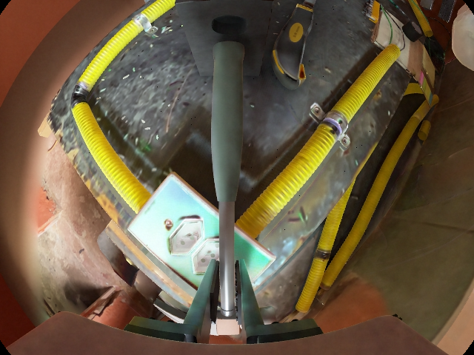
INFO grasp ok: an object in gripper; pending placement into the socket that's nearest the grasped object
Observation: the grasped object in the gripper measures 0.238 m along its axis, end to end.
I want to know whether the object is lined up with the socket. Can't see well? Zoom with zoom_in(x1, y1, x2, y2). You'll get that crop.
zoom_in(140, 10, 290, 160)
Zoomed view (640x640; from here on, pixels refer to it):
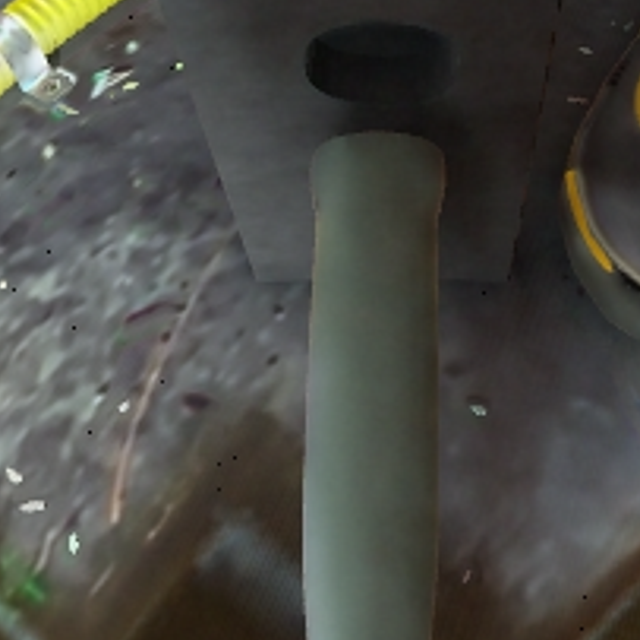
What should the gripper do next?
Shift the object 15.5 mm towards the camera. Then push it straight in.
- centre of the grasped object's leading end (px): (379, 157)
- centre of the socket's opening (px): (381, 64)
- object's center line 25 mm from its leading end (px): (375, 259)
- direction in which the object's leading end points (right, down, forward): [0.01, -1.00, 0.03]
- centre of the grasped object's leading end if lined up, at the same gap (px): (378, 106)
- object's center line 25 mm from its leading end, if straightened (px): (375, 258)
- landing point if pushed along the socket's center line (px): (381, 116)
